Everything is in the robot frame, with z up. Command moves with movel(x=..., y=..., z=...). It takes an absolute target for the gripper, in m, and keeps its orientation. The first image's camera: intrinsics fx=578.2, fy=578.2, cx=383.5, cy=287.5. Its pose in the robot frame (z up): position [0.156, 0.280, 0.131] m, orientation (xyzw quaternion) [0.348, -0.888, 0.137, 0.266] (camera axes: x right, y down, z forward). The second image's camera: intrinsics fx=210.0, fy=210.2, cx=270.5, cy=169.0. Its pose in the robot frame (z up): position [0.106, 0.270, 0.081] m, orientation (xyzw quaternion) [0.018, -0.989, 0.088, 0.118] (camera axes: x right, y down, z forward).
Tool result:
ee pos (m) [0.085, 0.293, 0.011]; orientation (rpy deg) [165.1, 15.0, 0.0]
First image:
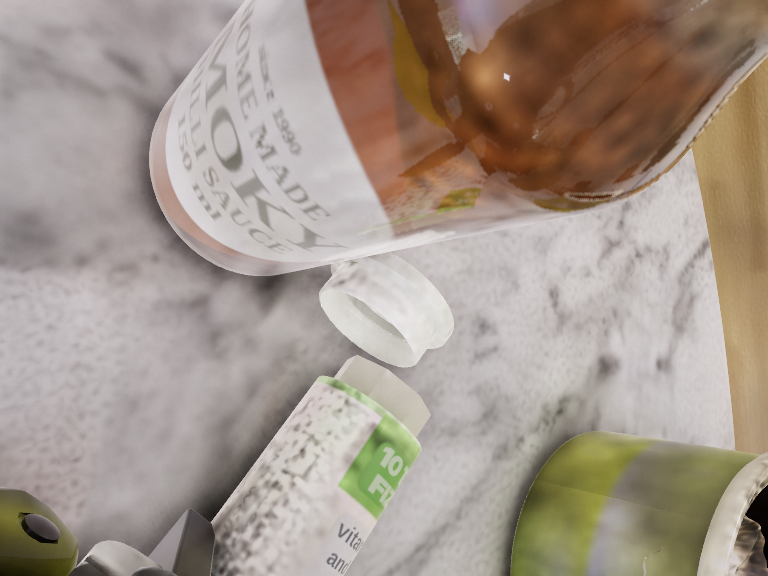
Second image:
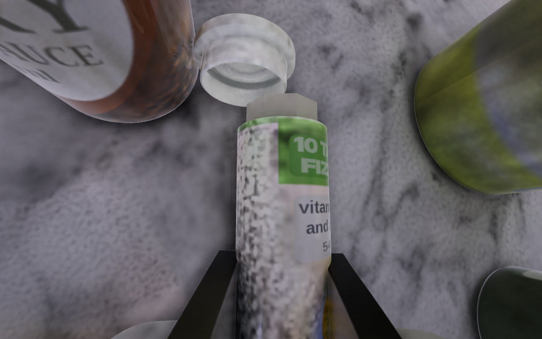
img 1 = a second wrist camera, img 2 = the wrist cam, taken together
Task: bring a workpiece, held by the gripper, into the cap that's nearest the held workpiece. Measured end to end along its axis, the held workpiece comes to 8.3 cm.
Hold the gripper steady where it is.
movel(x=0.085, y=0.293, z=0.011)
